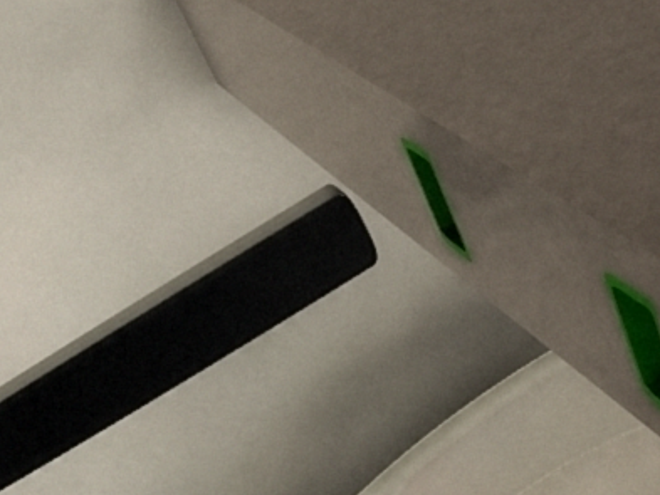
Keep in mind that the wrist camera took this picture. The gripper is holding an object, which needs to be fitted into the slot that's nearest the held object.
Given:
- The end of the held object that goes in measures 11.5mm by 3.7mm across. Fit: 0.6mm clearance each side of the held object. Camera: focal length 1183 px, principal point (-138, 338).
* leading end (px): (359, 220)
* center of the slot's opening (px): (436, 199)
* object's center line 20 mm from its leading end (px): (201, 313)
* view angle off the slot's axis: 75°
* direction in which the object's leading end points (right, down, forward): [0.83, -0.52, -0.21]
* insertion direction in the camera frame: [0.84, -0.52, -0.18]
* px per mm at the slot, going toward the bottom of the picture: 9.4
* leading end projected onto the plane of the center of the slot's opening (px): (413, 187)
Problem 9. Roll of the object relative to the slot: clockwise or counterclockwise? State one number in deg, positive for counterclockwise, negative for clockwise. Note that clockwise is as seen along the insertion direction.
1
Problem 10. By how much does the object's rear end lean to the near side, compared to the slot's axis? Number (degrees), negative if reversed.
-2
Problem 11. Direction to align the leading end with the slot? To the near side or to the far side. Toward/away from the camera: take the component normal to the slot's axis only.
near side
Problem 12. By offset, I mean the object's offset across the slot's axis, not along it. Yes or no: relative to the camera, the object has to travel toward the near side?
Yes
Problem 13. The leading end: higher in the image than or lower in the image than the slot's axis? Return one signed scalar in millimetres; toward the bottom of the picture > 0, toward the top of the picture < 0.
-2
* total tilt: 2°
